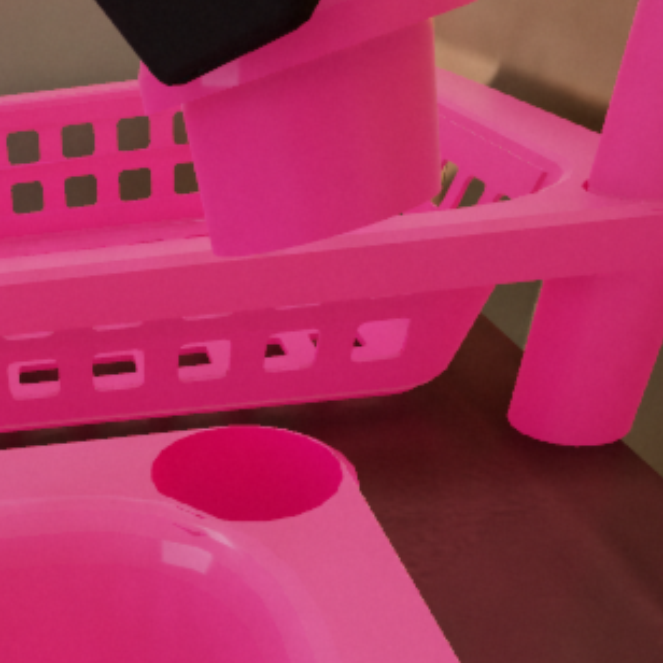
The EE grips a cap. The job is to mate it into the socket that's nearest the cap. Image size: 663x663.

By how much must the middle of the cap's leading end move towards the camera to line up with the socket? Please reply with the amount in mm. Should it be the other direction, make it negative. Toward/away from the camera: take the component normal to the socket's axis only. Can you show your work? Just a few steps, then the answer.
Lower end at (321, 220), socket at (243, 471)
Gap along the axis ≈ 30.8 mm
Pushed straight in, it lands at (294, 486)
Its miss has a component of 13.4 px closer to the camera
Scale that way ≈ 4.12 px/mm
Offset = 13.4 / 4.12 = 3.3 mm
Final answer: -3.3
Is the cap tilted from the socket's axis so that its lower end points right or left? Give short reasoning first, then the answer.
Lower end at (321, 220)
10 mm back along its center line: (307, 109)
If it were straight, that would be at (333, 106)
The difference has a component of 26.1 px left
At about 11.1 px/mm, that's 26.1 / 11.1 = 2.4 mm
Its top leans asin(2.4 / 10) = 14° that way, so its lower end points right
Final answer: Right
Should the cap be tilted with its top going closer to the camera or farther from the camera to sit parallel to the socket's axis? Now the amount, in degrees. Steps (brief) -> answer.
If it were straight, the cap would be seen about 74° from end-on
It's seen about 82° from end-on
Its top leans 82 - 74 = 8° farther from the camera, so its lower end points closer to the camera
Final answer: 8° closer
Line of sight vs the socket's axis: 60°
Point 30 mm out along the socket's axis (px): (258, 221)
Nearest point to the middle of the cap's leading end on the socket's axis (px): (258, 213)
